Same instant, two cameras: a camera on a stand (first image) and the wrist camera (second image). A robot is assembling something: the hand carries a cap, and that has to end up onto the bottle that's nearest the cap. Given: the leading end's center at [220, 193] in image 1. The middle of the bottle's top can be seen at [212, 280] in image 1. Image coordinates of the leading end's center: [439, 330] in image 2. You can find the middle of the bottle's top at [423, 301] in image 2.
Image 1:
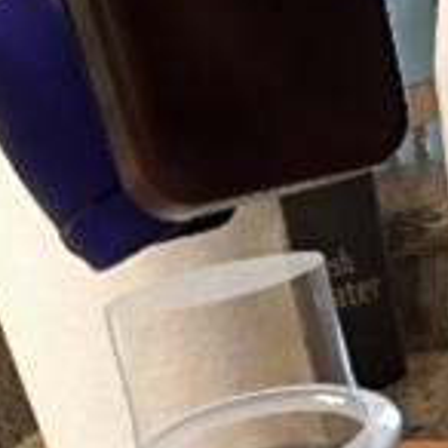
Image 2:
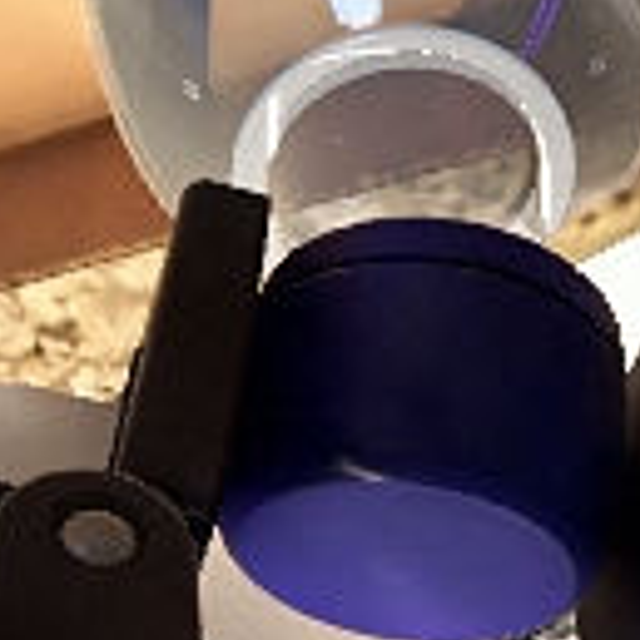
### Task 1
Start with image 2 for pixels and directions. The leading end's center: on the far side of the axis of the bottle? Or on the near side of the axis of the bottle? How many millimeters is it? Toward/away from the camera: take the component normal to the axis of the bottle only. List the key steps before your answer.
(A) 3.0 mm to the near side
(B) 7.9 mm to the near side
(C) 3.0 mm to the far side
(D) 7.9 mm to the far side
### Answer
Image 2: leading end at [439, 330], bottle at [423, 301]
Image 1: leading end at [220, 193], bottle at [212, 280]
Let g be the gap along the axis, d the offset away from image 2's camera, and s the offset to the right in image 2
s ≈ 0.9 mm
In image 2 it looks 2.6 mm out along the axis: 0.63 g + 0.78 d = 2.6
In image 1 it looks 8.0 mm out along the axis: 0.99 g - 0.11 d - 0.11 s = 8.0
Solving: g = 7.8 mm, d = -3.0 mm
Final answer: A
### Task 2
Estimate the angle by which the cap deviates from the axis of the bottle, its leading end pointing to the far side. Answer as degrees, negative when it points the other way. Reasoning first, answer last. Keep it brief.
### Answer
If it were straight, the cap would be seen about 40° from end-on
It's seen about 54° from end-on
Its tail end leans 54 - 40 = 14° to the far side, so its leading end points to the near side
Final answer: -14
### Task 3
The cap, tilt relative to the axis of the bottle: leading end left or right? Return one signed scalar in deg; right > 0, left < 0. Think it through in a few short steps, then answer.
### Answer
Leading end at [439, 330]
20 mm back along its center line: [408, 545]
If it were straight, that would be at [468, 505]
The difference has a component of 66.1 px left
At about 13.63 px/mm, that's 66.1 / 13.63 = 4.8 mm
Its tail end leans asin(4.8 / 20) = 14° that way, so its leading end points right
Final answer: 14
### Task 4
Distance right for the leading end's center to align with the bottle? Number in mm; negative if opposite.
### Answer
-0.9
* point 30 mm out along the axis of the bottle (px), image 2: [463, 556]
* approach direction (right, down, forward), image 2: [-0.06, -0.60, 0.80]
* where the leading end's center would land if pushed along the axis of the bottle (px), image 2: [429, 272]
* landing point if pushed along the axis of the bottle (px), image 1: [238, 272]
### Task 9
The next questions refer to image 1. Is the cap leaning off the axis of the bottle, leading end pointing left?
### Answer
no
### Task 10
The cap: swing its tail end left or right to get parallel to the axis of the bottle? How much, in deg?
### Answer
right, 19°
